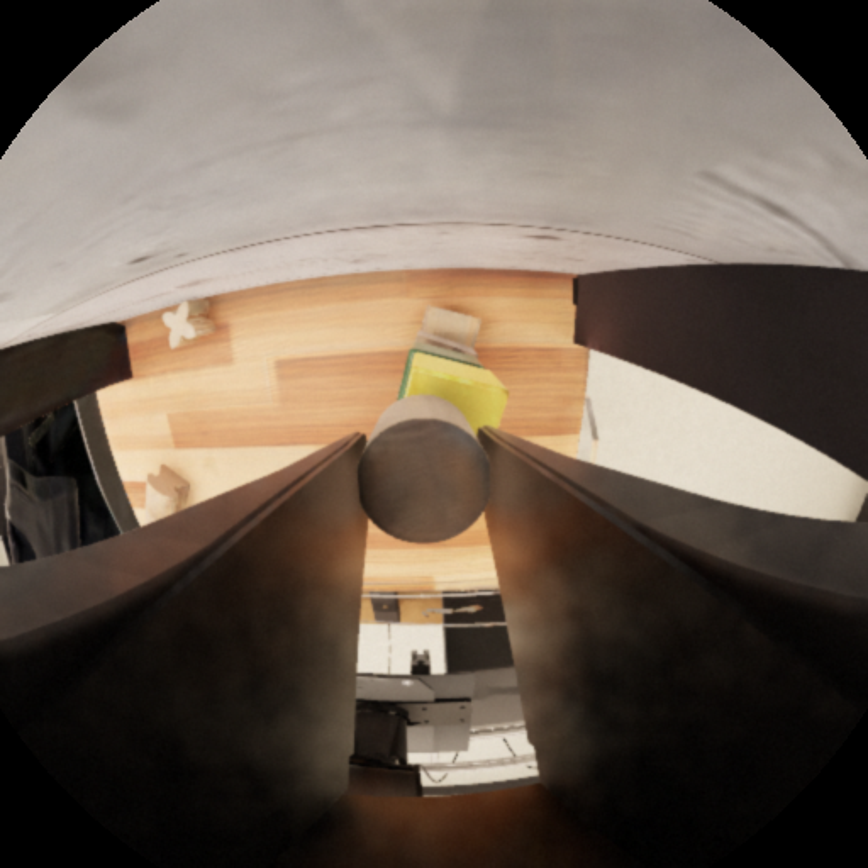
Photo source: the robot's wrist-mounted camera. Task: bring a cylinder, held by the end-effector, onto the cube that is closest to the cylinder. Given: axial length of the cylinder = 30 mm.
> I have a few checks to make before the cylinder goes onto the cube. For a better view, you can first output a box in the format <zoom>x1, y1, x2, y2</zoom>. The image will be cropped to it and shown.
<zoom>280, 300, 560, 580</zoom>
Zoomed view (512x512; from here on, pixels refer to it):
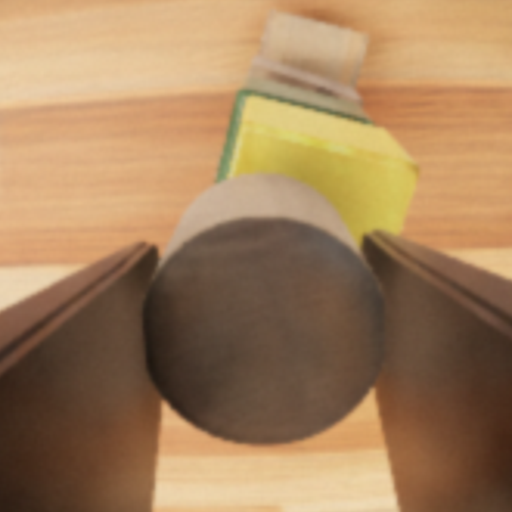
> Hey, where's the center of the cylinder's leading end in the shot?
[261, 262]
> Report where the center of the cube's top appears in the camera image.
[309, 232]
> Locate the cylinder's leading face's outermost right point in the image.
[351, 255]
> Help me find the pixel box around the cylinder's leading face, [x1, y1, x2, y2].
[170, 172, 351, 345]
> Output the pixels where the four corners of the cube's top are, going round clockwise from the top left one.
[240, 119], [424, 166], [368, 331], [199, 294]
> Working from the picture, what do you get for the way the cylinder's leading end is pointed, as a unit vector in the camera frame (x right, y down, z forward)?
[-0.04, -0.26, 0.96]
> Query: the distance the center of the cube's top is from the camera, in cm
10.1 cm
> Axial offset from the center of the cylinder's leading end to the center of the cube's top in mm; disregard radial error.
2.3 mm
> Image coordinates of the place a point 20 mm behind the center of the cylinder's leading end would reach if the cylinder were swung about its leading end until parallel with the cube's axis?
[260, 323]
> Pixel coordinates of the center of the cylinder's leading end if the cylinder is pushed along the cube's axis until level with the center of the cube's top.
[261, 256]
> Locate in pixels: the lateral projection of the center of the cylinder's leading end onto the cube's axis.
[310, 237]
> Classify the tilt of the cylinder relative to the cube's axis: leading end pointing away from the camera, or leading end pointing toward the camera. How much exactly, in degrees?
6 degrees away
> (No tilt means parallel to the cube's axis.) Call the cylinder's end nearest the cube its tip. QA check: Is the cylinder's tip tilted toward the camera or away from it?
The tip is tilted 6° away from the camera.
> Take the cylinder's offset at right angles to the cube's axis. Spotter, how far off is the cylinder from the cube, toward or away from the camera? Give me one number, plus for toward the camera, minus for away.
-3.6 mm
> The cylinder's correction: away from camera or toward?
Toward the camera.
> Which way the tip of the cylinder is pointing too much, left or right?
It points too much to the left.
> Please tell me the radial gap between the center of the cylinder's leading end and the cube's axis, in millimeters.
8.5
